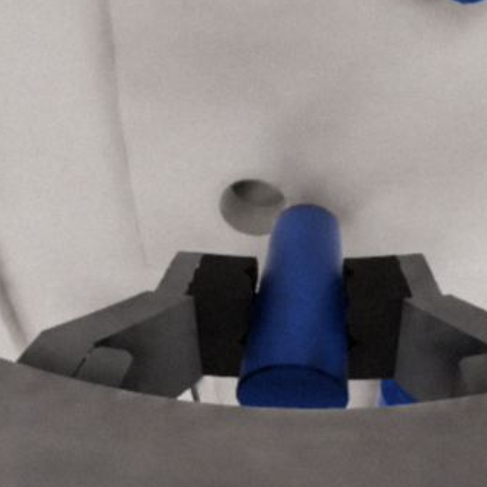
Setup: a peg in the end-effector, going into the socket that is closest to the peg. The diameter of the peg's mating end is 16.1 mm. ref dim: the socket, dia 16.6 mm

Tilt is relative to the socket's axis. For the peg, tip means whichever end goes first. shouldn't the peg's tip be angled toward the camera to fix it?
yes

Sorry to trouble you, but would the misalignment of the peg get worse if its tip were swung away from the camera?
Yes

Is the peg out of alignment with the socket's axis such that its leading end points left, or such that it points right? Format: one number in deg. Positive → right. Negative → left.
1
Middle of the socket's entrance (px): (253, 208)
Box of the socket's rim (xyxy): [219, 179, 288, 235]
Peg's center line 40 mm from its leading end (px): (297, 354)
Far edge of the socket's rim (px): (250, 235)
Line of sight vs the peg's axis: 31°
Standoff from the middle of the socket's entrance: 8 mm
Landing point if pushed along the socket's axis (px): (307, 214)
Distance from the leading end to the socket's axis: 13 mm
